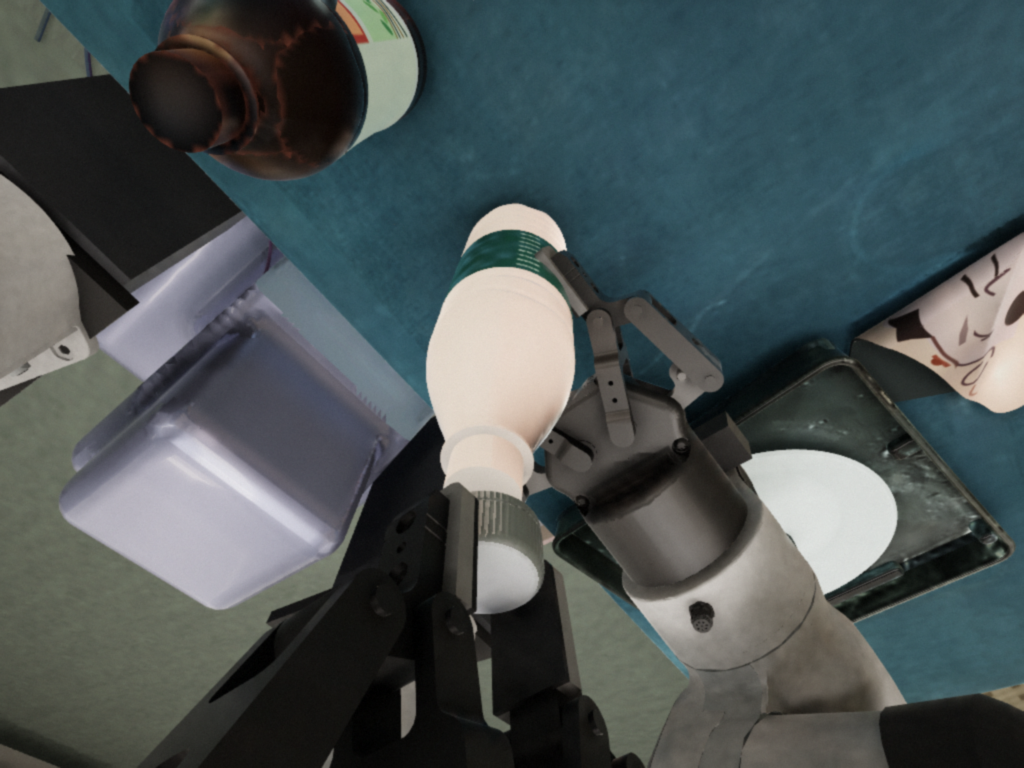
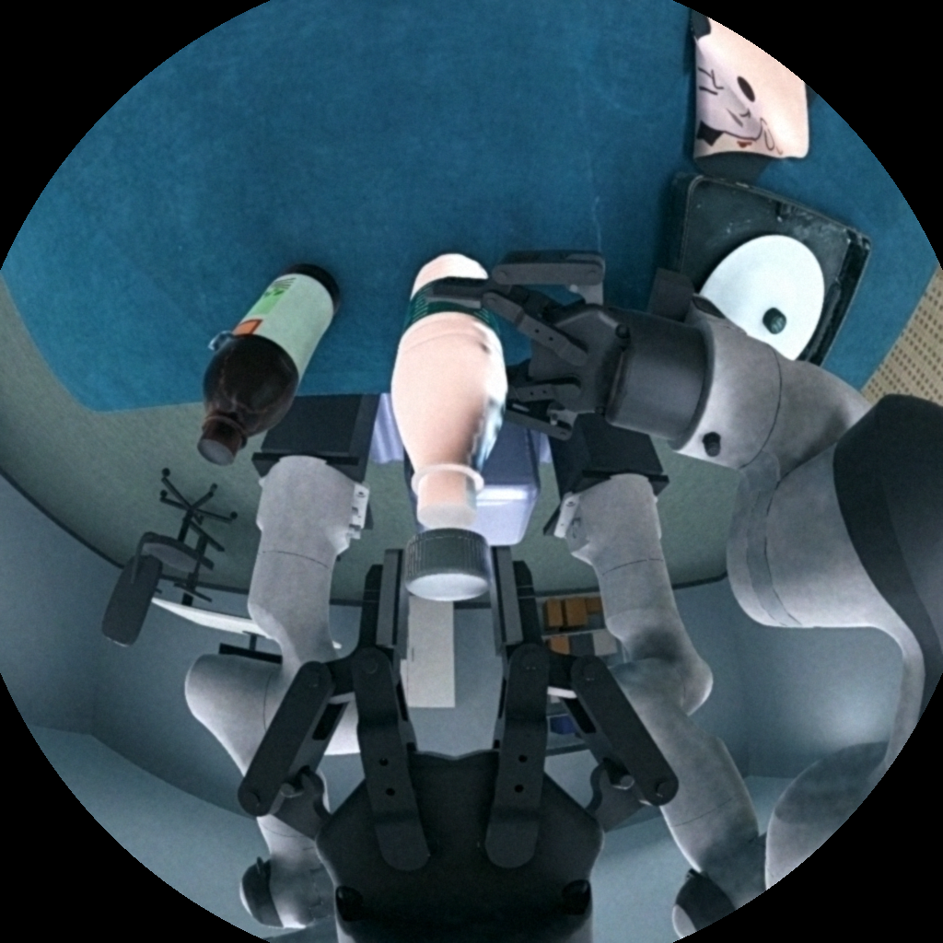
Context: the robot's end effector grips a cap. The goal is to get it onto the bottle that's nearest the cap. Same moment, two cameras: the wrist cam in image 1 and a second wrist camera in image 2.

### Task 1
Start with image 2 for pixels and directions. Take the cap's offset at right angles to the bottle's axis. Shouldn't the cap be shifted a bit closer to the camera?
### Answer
No
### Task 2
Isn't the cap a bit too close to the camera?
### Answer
Yes
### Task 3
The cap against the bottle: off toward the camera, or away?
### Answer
toward the camera
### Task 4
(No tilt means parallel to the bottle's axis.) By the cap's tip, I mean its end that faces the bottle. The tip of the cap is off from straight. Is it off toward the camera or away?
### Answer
away
